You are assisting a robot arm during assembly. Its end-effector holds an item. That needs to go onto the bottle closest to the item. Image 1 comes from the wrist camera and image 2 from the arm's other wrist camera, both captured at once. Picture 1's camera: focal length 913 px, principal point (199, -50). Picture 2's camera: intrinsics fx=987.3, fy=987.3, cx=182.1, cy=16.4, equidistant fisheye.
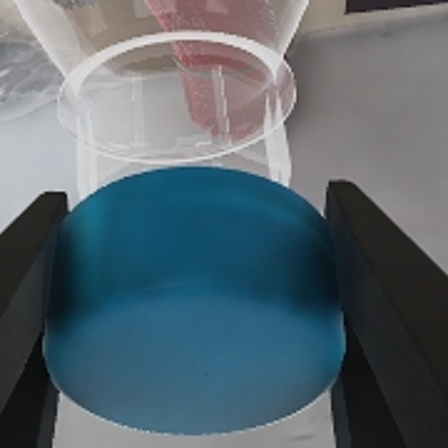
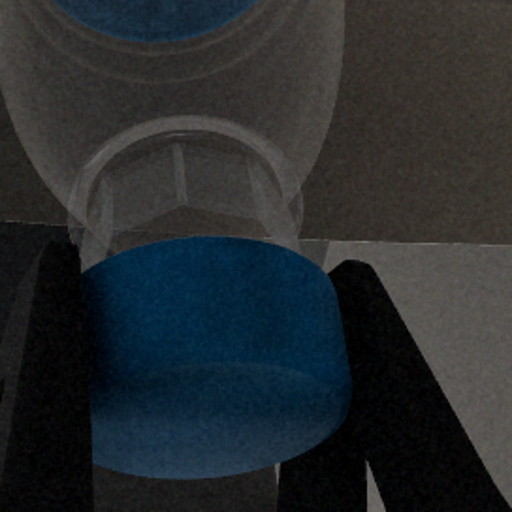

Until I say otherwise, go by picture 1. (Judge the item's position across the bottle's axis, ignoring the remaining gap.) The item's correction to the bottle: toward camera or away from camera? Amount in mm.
Toward camera, 1 mm.
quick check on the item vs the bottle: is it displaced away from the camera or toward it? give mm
away from the camera, 1 mm
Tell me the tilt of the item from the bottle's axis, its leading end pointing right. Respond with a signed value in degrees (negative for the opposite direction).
4.4
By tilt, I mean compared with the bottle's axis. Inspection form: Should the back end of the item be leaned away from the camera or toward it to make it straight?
The back end should be leaned 12.6° away from the camera.
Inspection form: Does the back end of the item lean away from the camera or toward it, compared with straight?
The back end leans 12.6° toward the camera.
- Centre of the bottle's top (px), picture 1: (185, 196)
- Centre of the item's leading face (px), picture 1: (194, 253)
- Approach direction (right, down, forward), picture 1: [-0.09, -0.76, 0.64]
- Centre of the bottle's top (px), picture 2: (192, 282)
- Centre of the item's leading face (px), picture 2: (195, 317)
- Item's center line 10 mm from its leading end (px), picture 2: (202, 393)
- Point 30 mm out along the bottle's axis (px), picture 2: (213, 484)
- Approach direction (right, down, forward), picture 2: [-0.06, -0.46, 0.88]
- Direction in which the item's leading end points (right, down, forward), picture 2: [-0.07, -0.65, 0.75]
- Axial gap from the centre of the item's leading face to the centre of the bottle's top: 7 mm
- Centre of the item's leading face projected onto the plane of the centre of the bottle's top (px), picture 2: (191, 277)
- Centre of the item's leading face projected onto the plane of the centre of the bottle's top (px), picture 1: (189, 198)
